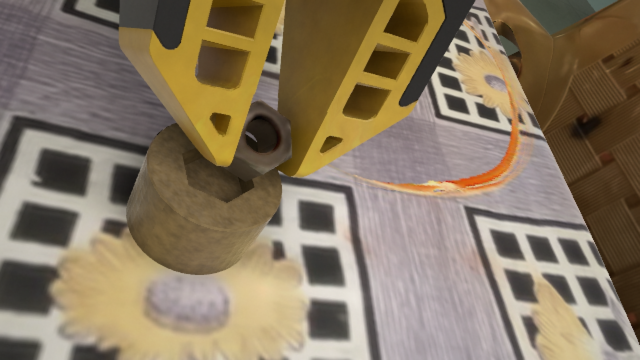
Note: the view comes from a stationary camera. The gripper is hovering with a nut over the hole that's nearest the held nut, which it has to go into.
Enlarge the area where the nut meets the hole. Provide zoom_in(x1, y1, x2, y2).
zoom_in(170, 80, 340, 250)
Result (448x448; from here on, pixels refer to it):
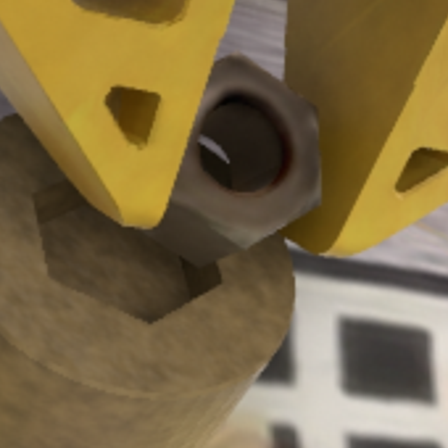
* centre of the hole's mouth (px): [129, 239]
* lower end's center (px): [192, 174]
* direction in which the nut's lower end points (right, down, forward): [-0.53, 0.17, 0.83]
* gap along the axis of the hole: 5 mm
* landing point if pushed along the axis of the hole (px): [176, 203]
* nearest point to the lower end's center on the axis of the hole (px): [145, 209]
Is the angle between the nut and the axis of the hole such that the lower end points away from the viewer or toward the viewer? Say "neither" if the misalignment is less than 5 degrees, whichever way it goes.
away
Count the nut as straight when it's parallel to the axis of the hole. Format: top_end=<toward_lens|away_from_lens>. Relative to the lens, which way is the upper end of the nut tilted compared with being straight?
top_end=toward_lens
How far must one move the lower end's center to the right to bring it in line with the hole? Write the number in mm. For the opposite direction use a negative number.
-3
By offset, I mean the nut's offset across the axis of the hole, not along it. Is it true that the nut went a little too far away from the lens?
Yes
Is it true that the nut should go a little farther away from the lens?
No
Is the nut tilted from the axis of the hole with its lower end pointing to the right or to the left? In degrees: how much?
left, 13.8 degrees
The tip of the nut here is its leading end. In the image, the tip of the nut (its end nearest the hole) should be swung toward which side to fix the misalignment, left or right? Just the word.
right
